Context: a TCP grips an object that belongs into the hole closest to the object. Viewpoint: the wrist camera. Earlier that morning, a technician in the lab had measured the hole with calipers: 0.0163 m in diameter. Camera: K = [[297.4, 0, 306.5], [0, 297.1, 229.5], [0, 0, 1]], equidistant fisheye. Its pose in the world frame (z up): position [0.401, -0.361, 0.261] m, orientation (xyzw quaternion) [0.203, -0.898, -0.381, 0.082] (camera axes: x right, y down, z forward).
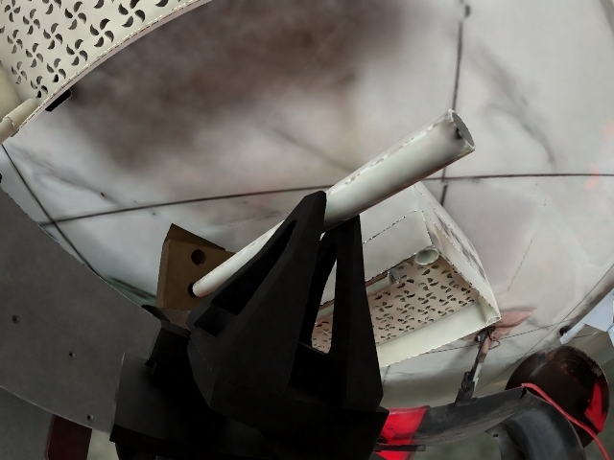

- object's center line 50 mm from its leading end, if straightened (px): (220, 287)
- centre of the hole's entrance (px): (195, 290)
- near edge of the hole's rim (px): (187, 290)
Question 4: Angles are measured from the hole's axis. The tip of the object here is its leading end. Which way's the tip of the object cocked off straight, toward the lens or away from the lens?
Away
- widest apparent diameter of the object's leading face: 16 px
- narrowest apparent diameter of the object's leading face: 14 px
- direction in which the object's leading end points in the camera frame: [-0.59, 0.34, 0.73]
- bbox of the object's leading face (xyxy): [192, 281, 207, 297]
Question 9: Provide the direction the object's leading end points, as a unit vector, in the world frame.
[0.21, 0.94, -0.26]
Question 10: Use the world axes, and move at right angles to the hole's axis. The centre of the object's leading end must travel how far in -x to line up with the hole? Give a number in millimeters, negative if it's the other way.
0.5
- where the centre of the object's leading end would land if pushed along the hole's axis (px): (194, 289)
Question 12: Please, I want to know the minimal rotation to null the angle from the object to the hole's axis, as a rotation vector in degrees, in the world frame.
[-6, 0, -6]
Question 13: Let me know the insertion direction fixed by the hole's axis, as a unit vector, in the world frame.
[0.30, 0.88, -0.36]
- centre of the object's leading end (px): (199, 289)
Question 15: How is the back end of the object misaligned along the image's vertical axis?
Tilted up
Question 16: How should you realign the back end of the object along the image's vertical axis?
Tilt it down
